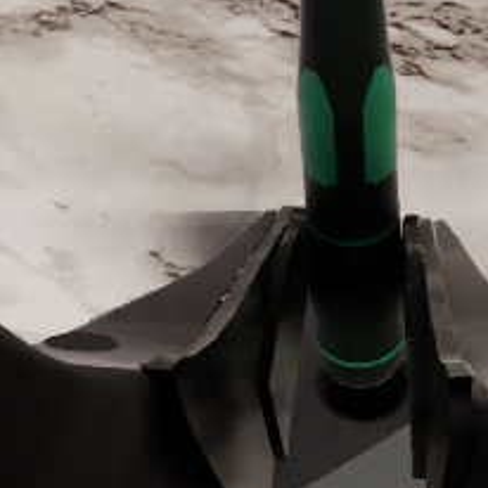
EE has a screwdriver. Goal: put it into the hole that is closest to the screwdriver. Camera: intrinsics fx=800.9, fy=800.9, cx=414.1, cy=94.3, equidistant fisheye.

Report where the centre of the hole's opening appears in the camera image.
(364, 382)
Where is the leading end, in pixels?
(361, 357)
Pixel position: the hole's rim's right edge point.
(408, 379)
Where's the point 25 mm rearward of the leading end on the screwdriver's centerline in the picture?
(357, 289)
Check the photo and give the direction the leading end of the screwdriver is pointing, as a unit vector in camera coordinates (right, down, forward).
[-0.02, 0.77, 0.64]
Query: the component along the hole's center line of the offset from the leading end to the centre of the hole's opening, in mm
12.1
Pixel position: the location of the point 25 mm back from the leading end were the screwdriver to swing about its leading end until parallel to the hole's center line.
(356, 281)
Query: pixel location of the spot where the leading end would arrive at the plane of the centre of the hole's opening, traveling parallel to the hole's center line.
(363, 388)
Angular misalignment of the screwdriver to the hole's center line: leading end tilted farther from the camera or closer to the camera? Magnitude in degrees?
5 degrees farther
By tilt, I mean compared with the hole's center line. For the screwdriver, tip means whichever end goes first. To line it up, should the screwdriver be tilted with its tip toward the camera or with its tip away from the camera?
Tilt it 5° with its tip toward the camera.
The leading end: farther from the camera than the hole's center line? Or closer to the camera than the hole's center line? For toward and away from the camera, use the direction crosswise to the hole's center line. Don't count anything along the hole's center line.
Closer
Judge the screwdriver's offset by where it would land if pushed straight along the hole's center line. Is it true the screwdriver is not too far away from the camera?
Yes
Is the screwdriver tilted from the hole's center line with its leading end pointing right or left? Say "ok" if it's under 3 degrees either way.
ok
